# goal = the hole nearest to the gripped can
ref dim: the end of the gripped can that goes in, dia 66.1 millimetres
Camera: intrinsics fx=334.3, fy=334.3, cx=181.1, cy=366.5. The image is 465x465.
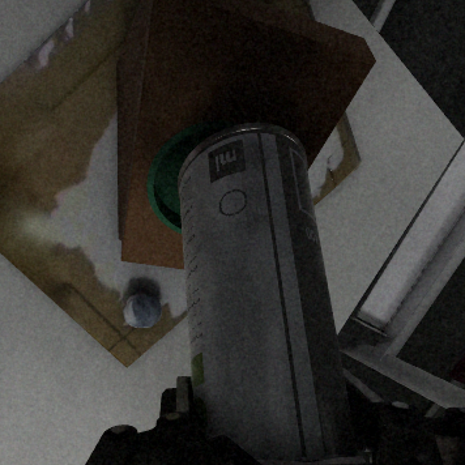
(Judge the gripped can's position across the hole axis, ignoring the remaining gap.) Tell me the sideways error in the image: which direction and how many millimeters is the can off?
Right, 16 mm
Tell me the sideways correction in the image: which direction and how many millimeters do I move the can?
Left, 16 mm
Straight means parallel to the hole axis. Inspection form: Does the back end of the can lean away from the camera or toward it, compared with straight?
The back end leans 10.2° away from the camera.
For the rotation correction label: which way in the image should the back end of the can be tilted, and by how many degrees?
Right, 1.6°
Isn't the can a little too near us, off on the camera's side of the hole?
Yes
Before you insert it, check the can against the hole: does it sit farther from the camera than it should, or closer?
Closer
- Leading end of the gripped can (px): (240, 182)
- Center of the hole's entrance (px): (210, 189)
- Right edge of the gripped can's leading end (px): (306, 167)
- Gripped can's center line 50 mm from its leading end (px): (250, 267)
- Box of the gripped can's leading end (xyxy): [177, 122, 306, 223]
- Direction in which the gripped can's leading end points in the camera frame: [-0.06, -0.97, 0.24]
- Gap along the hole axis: 1.7 cm
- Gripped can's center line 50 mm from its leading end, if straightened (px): (252, 255)
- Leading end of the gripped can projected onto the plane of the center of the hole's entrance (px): (236, 161)
